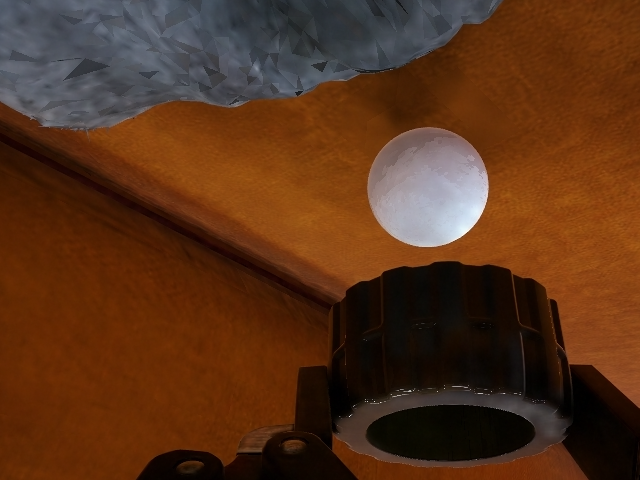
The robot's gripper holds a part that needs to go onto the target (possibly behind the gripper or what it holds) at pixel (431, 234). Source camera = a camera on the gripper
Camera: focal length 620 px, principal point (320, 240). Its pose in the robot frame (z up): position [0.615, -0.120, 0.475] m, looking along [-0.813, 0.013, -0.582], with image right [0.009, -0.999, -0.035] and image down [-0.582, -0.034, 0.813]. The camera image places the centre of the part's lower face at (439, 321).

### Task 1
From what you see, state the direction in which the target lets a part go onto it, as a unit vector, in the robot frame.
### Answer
[0.00, 0.00, -1.00]
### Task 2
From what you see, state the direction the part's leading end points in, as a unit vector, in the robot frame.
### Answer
[-0.01, -0.01, -1.00]
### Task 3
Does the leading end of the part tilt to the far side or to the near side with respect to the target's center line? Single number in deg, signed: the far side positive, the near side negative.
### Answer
+1
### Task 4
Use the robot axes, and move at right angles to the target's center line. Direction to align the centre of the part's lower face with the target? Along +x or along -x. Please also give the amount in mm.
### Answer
+x, 2.5 mm
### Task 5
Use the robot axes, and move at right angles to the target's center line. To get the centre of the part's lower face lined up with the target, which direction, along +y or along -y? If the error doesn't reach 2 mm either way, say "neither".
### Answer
neither
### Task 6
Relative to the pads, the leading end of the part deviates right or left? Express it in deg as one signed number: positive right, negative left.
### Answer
+3
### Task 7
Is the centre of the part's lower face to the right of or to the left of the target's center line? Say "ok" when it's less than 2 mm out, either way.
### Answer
ok
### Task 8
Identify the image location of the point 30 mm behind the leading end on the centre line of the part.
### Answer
(448, 429)
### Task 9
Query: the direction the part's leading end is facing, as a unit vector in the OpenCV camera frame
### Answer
[0.05, -0.81, 0.59]
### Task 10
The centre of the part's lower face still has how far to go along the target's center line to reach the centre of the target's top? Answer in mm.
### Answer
27.7 mm
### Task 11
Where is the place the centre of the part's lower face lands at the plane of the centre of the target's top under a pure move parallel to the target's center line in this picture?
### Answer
(432, 239)
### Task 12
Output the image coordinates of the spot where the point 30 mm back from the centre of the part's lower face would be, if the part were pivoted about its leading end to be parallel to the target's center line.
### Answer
(449, 429)
